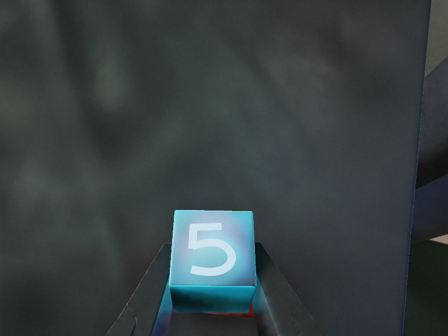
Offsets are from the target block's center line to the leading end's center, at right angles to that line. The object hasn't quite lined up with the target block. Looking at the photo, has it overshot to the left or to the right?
It has overshot to the left.
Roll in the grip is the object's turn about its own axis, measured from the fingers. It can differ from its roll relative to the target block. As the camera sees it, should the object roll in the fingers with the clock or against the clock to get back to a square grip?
against the clock
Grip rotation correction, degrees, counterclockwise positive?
+2°
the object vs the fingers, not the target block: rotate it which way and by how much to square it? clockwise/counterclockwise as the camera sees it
counterclockwise, 2°
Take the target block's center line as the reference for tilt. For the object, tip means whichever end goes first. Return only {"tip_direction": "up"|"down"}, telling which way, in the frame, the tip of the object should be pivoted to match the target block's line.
{"tip_direction": "up"}
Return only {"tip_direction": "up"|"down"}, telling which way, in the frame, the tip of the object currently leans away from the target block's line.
{"tip_direction": "down"}
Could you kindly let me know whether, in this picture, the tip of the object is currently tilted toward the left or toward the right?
The tip is tilted toward the right.
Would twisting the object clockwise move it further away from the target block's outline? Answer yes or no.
No
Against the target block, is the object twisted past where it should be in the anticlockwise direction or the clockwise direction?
anticlockwise
